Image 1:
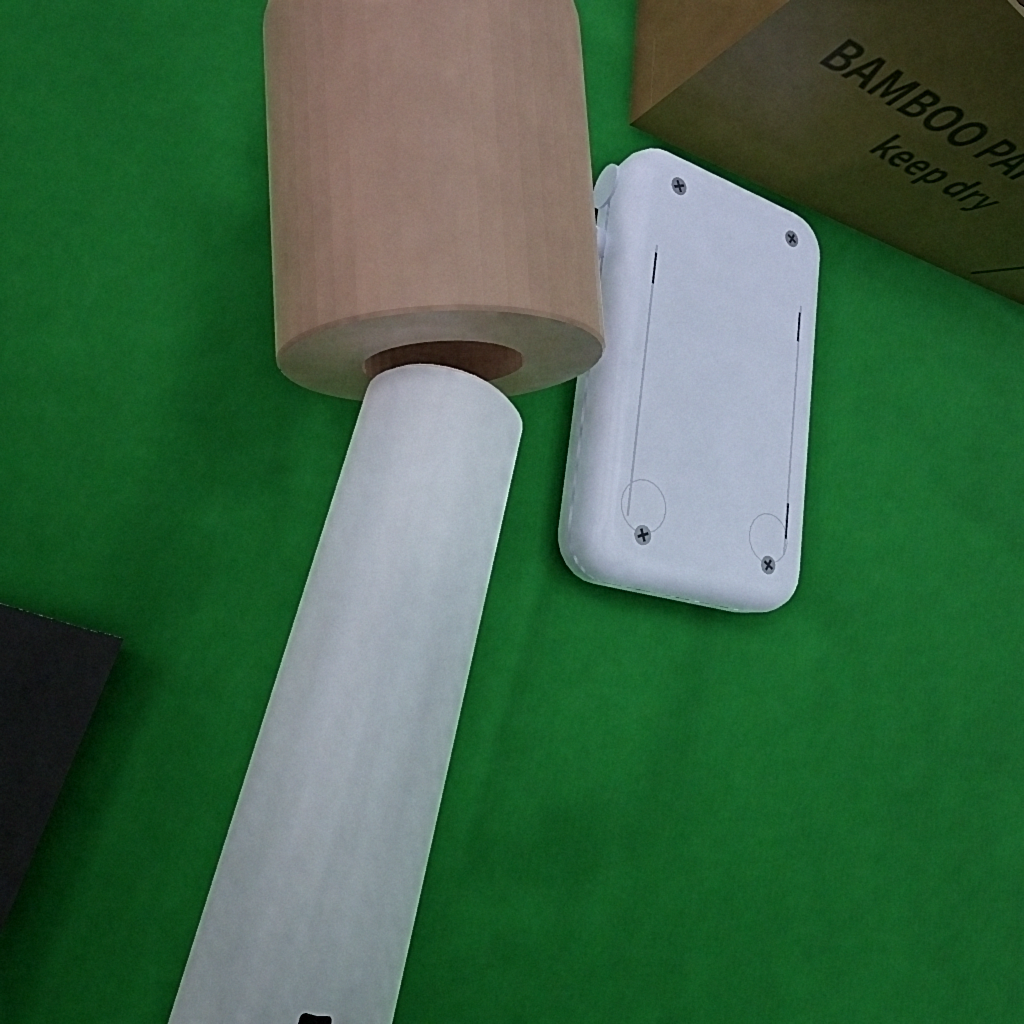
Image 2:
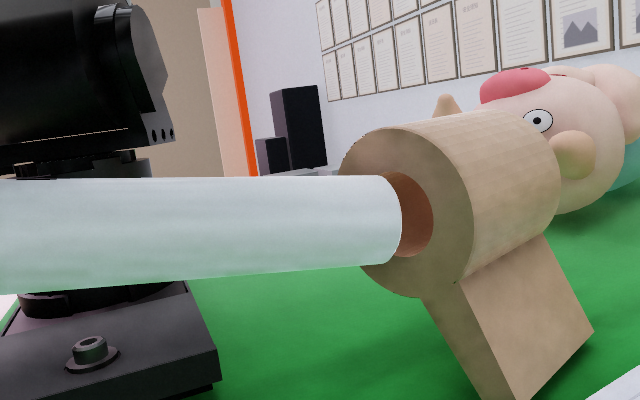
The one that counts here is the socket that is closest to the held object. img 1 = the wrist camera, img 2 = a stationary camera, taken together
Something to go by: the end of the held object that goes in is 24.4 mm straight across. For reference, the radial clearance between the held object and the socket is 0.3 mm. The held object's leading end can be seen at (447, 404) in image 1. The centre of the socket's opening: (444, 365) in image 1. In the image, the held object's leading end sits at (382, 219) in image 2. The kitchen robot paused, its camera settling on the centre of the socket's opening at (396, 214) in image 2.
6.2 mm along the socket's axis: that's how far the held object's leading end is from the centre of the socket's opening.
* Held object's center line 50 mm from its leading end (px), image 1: (359, 729)
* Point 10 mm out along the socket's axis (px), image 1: (447, 429)
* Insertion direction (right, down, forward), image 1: [-0.07, -0.99, 0.10]
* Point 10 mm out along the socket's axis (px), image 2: (373, 223)
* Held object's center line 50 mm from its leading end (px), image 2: (198, 228)
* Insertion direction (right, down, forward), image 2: [0.72, -0.21, 0.66]
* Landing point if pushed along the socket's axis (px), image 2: (396, 214)
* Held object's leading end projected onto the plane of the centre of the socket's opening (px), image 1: (444, 365)

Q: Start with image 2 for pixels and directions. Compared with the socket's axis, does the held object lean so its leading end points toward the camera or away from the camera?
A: Toward

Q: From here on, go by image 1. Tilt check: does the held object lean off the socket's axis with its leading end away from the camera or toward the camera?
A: Away

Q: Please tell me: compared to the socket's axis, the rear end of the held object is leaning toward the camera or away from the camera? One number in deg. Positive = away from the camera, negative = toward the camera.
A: -17
